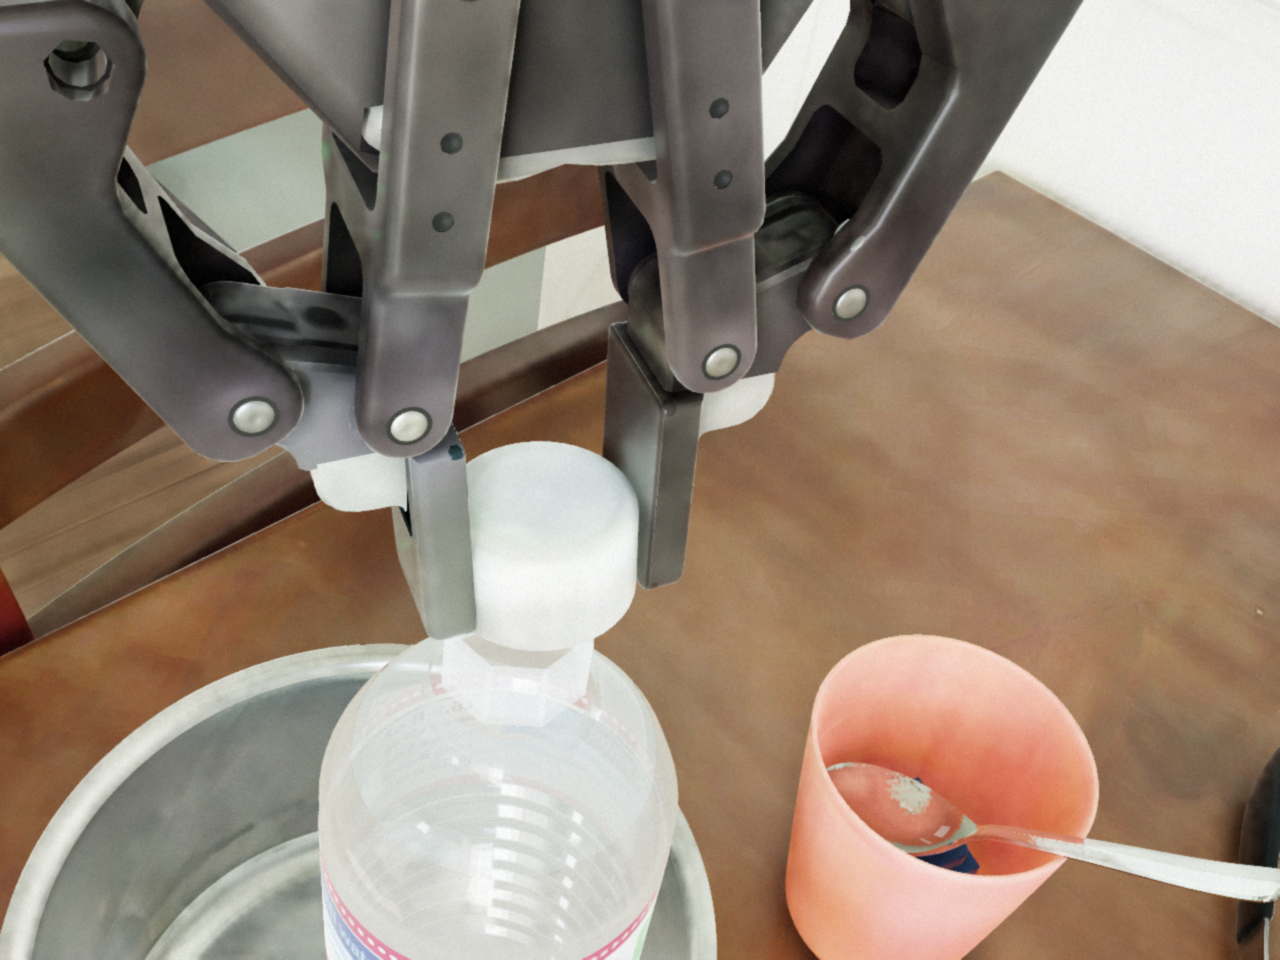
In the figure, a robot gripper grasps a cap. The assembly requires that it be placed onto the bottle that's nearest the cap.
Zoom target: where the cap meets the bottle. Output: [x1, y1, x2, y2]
[350, 440, 680, 770]
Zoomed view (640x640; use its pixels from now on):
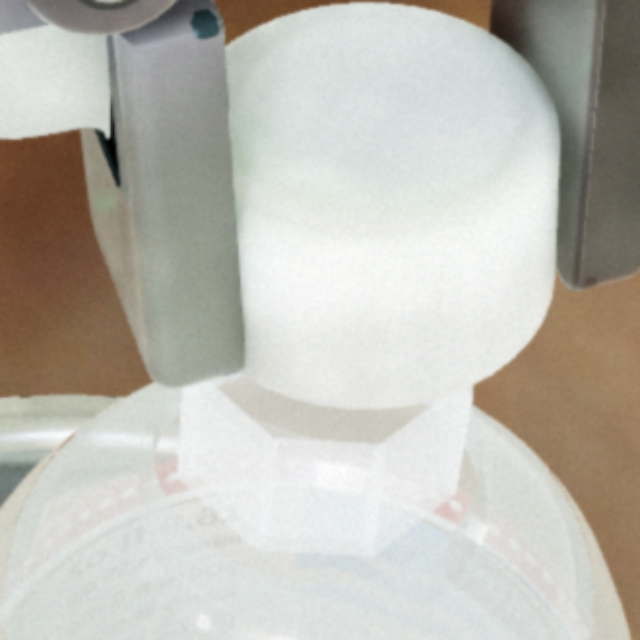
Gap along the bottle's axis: 4.6 mm

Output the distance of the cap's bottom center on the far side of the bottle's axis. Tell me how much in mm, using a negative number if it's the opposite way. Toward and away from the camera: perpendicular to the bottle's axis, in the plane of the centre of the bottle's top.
3.9

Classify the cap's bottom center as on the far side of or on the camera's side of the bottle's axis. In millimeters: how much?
Far side, 3.9 mm

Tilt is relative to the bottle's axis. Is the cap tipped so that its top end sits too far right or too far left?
left

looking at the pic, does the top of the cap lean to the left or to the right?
left
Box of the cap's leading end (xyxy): [181, 146, 553, 410]
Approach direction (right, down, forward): [-0.14, 0.72, 0.68]
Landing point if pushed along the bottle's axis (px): (363, 308)

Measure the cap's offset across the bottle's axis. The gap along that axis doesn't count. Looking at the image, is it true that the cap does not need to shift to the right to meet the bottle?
Yes

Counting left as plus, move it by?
2.3 mm
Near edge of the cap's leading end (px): (351, 411)

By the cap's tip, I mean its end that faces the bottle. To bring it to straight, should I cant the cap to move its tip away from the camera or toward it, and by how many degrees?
Tip away from the camera, 3°

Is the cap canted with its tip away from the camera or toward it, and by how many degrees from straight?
Tip toward the camera, 3°
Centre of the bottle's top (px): (331, 341)
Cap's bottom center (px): (368, 271)
